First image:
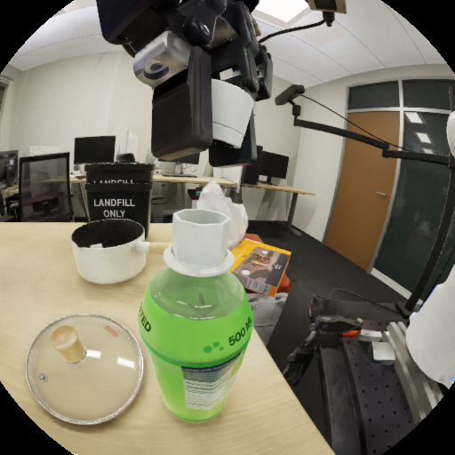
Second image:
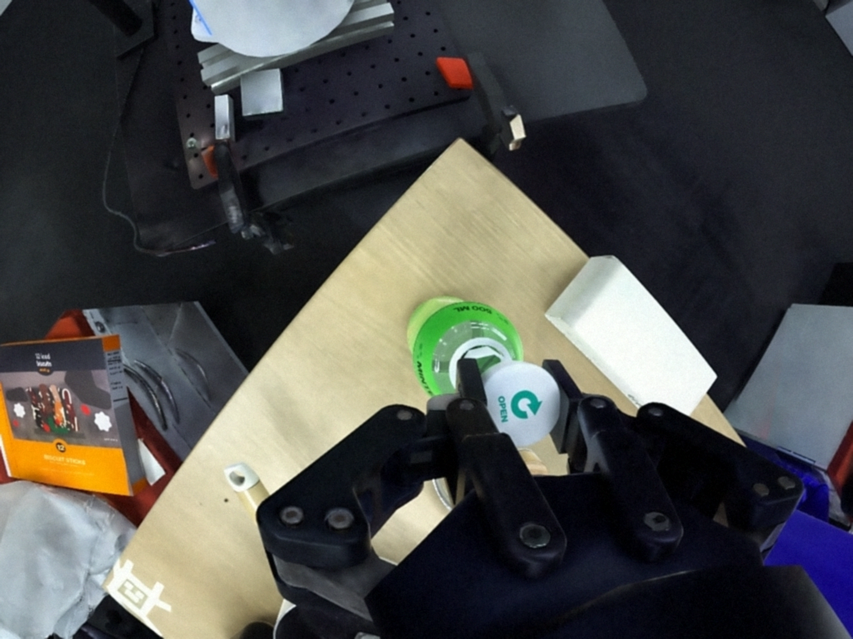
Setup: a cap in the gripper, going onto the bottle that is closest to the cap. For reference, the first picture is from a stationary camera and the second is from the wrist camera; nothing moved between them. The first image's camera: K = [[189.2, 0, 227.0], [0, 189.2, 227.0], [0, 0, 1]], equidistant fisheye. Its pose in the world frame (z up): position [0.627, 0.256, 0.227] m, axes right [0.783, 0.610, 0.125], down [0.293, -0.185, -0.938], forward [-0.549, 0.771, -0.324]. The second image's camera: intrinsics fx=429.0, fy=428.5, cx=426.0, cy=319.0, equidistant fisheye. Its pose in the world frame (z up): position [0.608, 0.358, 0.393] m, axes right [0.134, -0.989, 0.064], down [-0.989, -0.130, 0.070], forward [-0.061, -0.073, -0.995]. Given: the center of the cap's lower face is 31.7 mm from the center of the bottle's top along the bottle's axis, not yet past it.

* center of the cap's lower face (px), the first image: (203, 138)
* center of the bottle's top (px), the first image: (201, 215)
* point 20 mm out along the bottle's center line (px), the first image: (206, 168)
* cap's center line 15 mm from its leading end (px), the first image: (214, 104)
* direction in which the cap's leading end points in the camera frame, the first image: [-0.28, 0.90, 0.33]
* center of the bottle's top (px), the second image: (489, 377)
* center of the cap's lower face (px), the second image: (510, 398)
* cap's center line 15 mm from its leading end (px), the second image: (518, 403)
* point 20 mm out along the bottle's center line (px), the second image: (499, 387)
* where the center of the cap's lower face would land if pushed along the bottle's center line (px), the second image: (492, 381)
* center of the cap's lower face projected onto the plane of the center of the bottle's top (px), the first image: (196, 215)
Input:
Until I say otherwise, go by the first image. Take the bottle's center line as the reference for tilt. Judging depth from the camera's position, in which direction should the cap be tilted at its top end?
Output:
Away from the camera's position
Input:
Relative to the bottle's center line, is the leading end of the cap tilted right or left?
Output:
left
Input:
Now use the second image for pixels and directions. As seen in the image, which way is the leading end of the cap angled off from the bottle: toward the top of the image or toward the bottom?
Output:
bottom
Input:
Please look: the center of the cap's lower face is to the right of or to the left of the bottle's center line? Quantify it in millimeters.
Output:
2 mm right
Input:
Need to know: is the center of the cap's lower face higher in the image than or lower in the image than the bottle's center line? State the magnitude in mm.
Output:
2 mm lower
